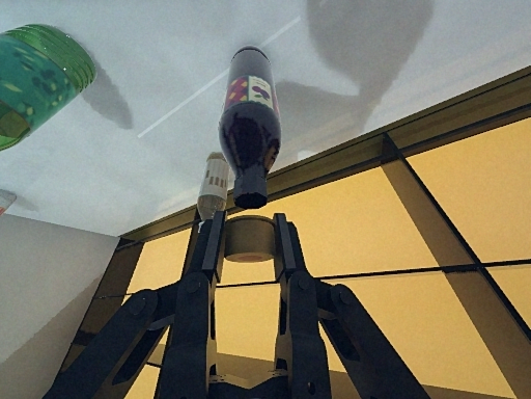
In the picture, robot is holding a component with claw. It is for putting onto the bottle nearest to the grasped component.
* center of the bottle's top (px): (250, 201)
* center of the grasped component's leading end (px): (250, 226)
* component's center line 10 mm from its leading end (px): (250, 241)
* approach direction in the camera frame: [-0.04, -0.85, 0.53]
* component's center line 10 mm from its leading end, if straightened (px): (250, 241)
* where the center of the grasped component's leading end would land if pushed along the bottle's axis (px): (250, 199)
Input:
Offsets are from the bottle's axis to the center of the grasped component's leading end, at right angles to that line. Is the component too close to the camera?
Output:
Yes.
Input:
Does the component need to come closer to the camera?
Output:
No.
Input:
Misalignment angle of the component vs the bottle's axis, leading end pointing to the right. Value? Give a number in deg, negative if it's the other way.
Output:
0
